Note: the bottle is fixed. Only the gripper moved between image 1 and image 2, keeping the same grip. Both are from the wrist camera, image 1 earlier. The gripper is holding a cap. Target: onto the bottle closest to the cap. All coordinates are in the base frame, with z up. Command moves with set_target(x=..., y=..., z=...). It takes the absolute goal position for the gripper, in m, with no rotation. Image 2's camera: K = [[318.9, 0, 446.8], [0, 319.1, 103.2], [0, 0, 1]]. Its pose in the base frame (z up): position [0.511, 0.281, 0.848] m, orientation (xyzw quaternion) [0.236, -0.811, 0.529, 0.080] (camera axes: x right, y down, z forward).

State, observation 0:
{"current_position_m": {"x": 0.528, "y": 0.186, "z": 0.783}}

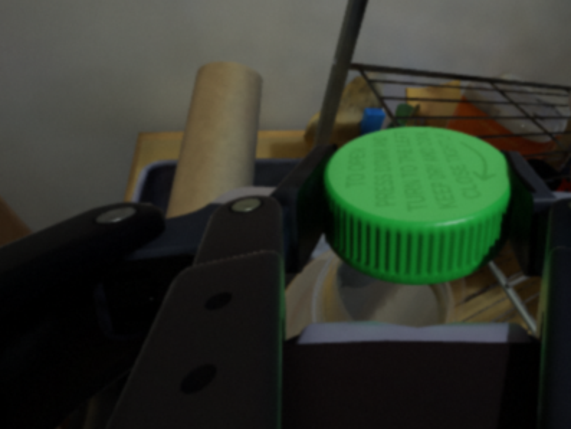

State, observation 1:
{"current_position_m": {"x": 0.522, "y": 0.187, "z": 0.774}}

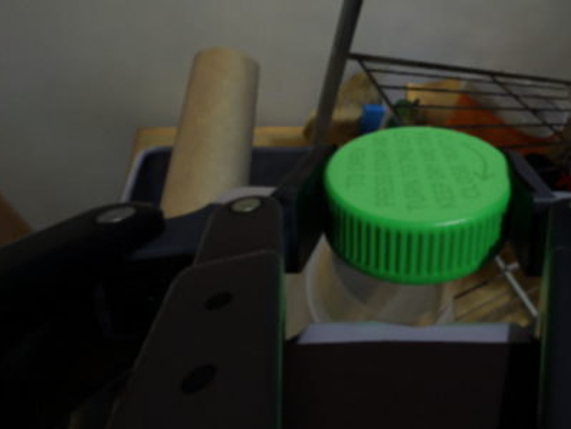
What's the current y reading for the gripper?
0.187 m

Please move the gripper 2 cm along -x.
set_target(x=0.502, y=0.187, z=0.774)

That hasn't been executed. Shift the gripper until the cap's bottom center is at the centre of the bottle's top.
set_target(x=0.522, y=0.187, z=0.754)
